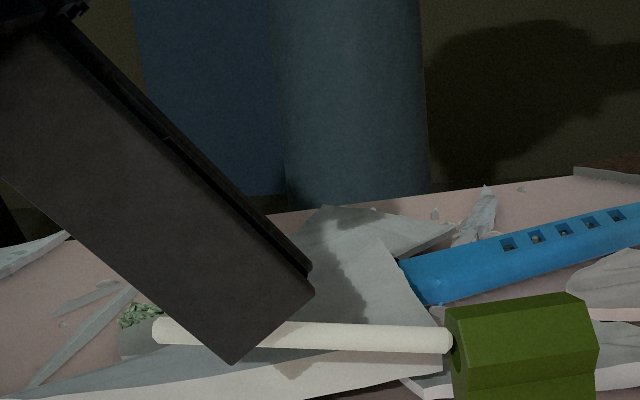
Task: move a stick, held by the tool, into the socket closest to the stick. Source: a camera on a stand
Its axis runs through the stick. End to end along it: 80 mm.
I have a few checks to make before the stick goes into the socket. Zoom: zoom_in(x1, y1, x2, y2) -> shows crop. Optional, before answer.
zoom_in(350, 250, 500, 400)
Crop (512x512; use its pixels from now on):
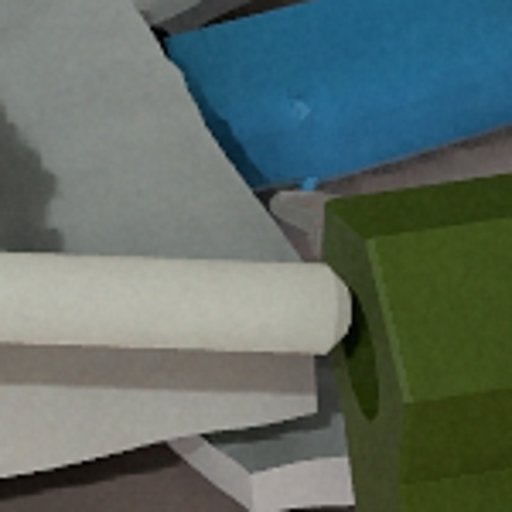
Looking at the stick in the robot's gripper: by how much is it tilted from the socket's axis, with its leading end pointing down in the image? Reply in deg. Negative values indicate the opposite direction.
+10
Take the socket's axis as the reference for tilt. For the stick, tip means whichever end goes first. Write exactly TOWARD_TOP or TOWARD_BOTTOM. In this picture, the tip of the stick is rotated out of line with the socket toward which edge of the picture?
TOWARD_BOTTOM
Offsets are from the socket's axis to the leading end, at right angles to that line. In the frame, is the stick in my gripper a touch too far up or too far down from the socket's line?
up
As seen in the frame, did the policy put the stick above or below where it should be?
Above
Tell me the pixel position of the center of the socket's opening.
x=358, y=353
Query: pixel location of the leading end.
x=344, y=309
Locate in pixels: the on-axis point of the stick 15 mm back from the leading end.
x=158, y=302
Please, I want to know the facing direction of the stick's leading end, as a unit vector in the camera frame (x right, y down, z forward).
[1.00, 0.05, 0.07]
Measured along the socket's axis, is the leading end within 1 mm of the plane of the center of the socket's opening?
Yes
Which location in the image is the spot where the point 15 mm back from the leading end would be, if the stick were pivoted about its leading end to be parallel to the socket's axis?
x=159, y=337
